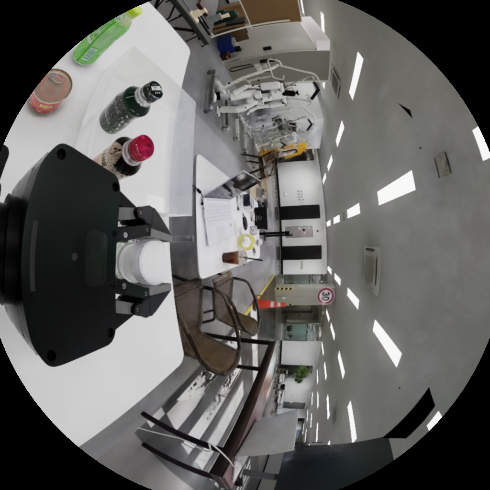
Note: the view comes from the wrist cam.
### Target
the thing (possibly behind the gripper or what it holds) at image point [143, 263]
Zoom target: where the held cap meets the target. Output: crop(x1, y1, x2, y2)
crop(90, 210, 190, 310)
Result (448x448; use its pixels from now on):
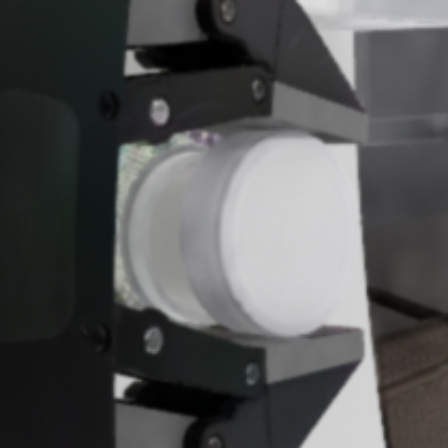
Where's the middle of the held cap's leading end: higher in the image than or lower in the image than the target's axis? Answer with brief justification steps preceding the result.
Leading end at (255, 232), target at (237, 239)
Gap along the axis ≈ 18.2 mm
Pushed straight on, it lands at (200, 230)
Its miss has a component of 7.7 px toward the top of the picture
Scale that way ≈ 4.74 px/mm
Offset = 7.7 / 4.74 = 1.6 mm
Final answer: Higher
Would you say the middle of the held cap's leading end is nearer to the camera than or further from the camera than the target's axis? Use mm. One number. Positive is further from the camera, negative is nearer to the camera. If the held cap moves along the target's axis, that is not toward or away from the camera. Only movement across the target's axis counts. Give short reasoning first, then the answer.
Leading end at (255, 232), target at (237, 239)
Gap along the axis ≈ 18.2 mm
Pushed straight on, it lands at (200, 230)
Its miss has a component of 37.5 px nearer to the camera
Scale that way ≈ 3.47 px/mm
Offset = 37.5 / 3.47 = 10.8 mm
Final answer: -10.8
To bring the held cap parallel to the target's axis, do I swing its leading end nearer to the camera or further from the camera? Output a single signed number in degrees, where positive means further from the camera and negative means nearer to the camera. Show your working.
If it were straight, the held cap would be seen about 42° from end-on
It's seen about 43° from end-on
Its rear end leans 43 - 42 = 1° further from the camera, so its leading end points nearer to the camera
Final answer: 1
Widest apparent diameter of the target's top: 162 px
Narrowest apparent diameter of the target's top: 117 px
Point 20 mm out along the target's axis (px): (299, 242)
